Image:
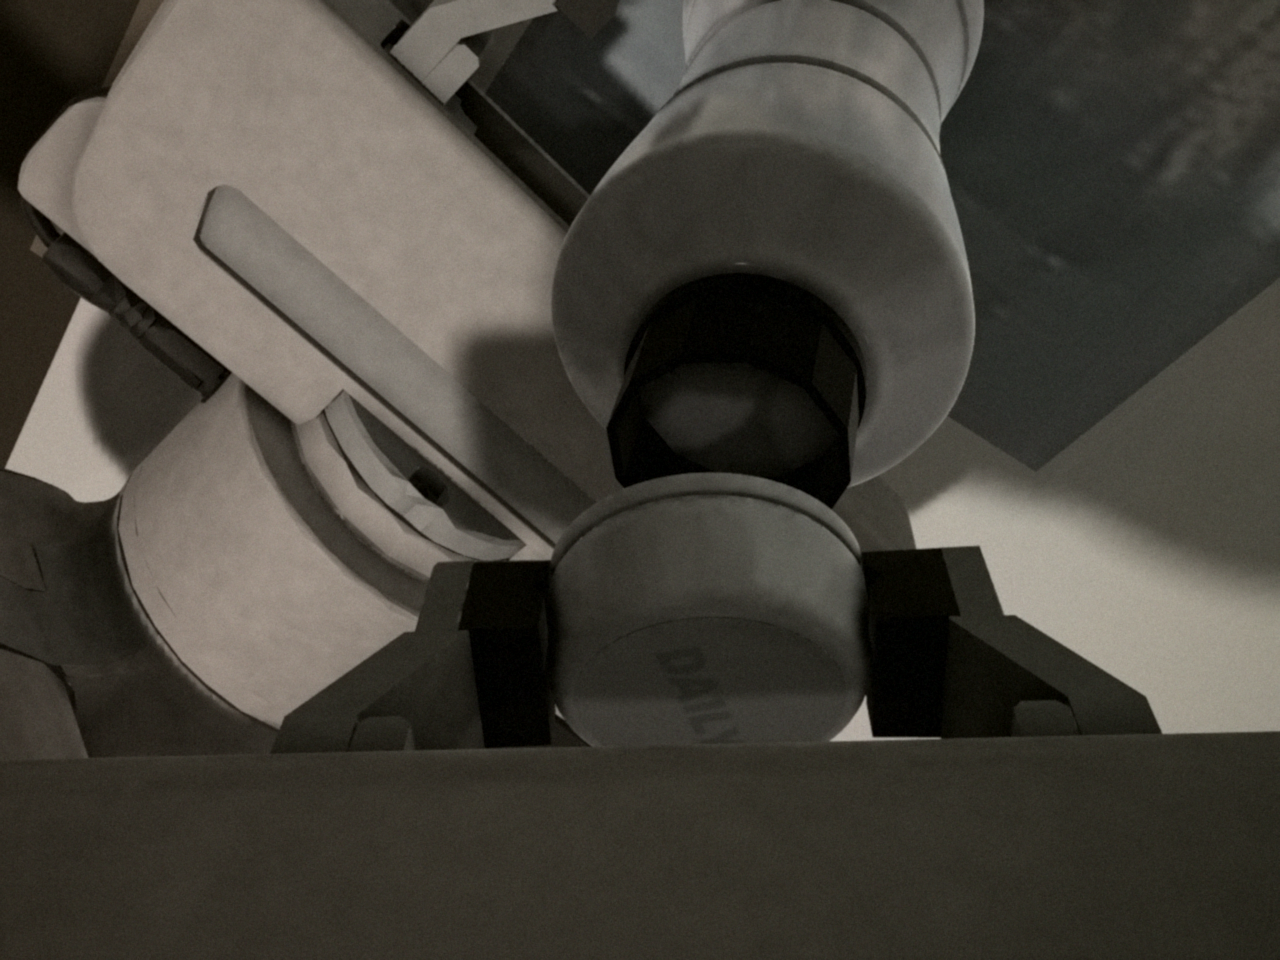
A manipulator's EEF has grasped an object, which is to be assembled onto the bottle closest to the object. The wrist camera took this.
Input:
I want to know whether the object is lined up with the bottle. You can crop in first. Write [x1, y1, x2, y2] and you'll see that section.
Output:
[360, 220, 920, 780]
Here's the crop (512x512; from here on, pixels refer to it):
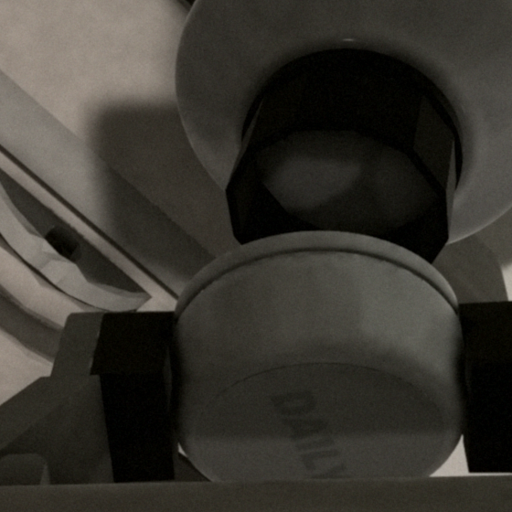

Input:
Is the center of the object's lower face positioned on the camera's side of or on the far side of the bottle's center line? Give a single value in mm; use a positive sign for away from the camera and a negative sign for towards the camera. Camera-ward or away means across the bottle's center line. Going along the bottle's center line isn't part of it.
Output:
2.6

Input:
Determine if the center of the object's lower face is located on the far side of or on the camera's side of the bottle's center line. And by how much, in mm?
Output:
2.6 mm to the far side

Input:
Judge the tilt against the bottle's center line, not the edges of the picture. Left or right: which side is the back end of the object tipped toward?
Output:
Right

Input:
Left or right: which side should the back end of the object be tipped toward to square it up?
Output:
Left

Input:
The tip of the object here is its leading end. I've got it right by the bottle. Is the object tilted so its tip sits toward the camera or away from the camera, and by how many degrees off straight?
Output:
Tip toward the camera, 6°

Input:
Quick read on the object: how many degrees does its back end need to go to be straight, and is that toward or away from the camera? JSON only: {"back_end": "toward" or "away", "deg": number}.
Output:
{"back_end": "toward", "deg": 6}

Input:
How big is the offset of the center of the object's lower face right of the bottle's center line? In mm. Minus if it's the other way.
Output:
0.8

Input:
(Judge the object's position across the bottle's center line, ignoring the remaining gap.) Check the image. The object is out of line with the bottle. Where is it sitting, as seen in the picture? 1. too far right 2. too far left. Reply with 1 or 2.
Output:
1

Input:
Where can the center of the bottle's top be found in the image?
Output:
[336, 215]

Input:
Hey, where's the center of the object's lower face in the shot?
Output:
[315, 326]

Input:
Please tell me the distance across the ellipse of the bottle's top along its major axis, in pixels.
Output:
222

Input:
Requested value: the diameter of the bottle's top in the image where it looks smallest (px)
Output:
173

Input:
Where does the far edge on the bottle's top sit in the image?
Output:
[317, 297]

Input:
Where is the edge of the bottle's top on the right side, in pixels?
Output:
[448, 241]

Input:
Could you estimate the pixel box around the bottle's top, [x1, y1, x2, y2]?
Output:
[227, 122, 447, 298]

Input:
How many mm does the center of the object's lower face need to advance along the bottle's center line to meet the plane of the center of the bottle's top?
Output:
22.2 mm

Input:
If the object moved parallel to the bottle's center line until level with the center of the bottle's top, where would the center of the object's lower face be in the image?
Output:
[338, 229]
